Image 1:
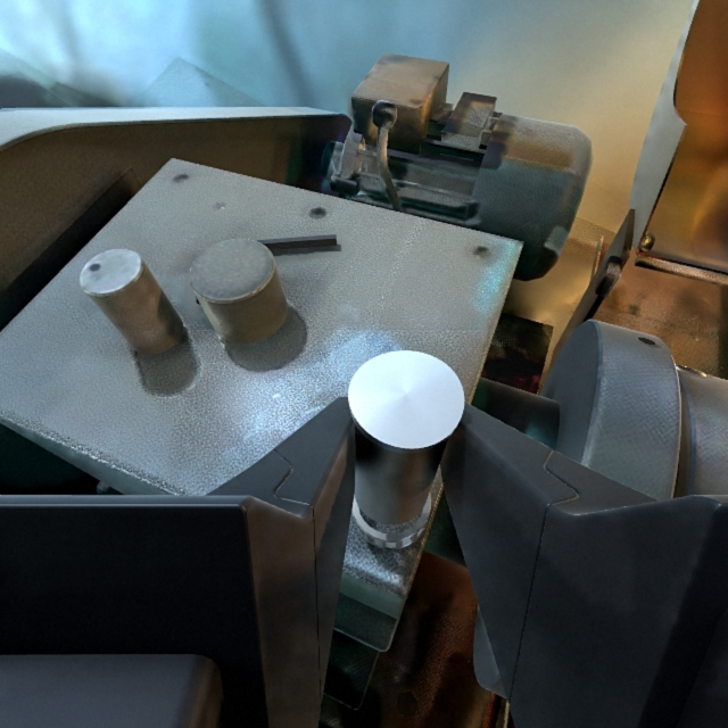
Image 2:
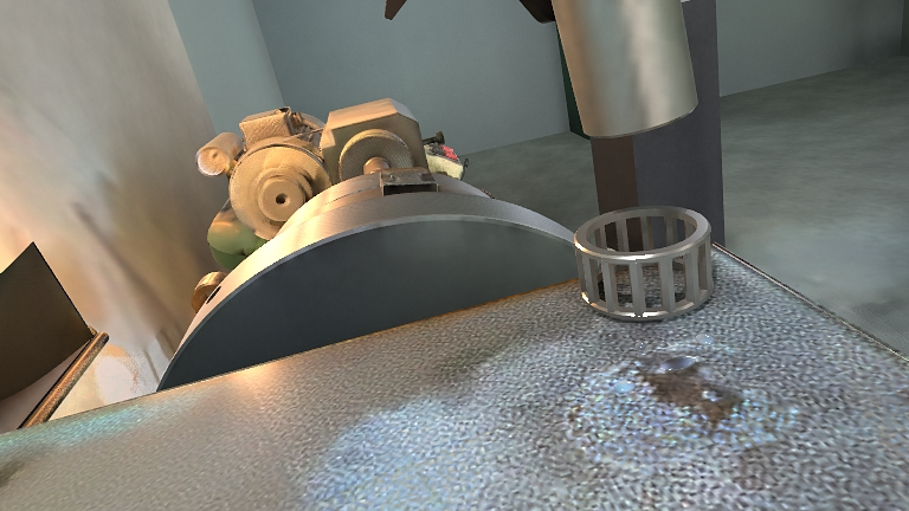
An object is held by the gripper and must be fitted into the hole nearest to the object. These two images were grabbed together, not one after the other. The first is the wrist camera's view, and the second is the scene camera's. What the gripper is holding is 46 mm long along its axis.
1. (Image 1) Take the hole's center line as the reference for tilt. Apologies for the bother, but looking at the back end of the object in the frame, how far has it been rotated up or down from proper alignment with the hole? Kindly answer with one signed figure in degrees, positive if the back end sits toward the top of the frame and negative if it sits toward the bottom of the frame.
+5°
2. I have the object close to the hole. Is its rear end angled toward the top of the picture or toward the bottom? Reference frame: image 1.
Top
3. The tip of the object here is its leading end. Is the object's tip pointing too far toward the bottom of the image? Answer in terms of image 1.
Yes
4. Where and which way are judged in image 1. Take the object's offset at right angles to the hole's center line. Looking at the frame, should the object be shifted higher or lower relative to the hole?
Higher
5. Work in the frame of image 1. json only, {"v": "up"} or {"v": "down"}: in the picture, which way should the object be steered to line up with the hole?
{"v": "up"}
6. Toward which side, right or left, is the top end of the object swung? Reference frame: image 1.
right
